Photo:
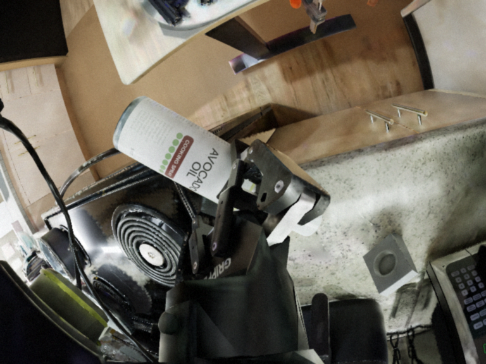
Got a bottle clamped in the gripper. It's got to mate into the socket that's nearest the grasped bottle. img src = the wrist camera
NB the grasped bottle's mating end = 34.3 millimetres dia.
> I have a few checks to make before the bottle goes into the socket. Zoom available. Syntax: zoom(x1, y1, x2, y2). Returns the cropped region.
zoom(220, 120, 430, 330)
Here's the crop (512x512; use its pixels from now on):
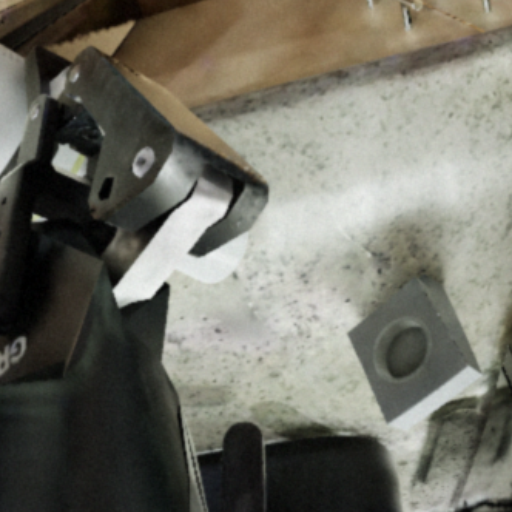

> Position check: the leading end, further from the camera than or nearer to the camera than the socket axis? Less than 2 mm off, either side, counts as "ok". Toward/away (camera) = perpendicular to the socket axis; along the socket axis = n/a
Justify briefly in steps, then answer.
Leading end at (222, 249), socket at (401, 349)
Gap along the axis ≈ 160.9 mm
Pushed straight in, it lands at (385, 340)
Its miss has a component of 18.7 px further from the camera
Scale that way ≈ 1.26 px/mm
Offset = 18.7 / 1.26 = 14.8 mm
Answer: further

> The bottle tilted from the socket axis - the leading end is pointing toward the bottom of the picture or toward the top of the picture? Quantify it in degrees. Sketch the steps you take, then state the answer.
Leading end at (222, 249)
50 mm back along its center line: (137, 202)
If it were straight, that would be at (138, 202)
The difference has a component of 0.5 px toward the bottom of the picture
At about 2.47 px/mm, that's 0.5 / 2.47 = 0.2 mm
Its rear end leans asin(0.2 / 50) = 0° that way
Answer: 0°
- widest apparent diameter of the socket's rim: 60 px
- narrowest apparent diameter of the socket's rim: 48 px
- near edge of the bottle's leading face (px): (243, 261)
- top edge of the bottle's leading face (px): (240, 217)
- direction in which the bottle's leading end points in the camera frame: [0.83, 0.47, 0.30]
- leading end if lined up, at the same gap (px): (241, 260)
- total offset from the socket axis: 14.8 mm
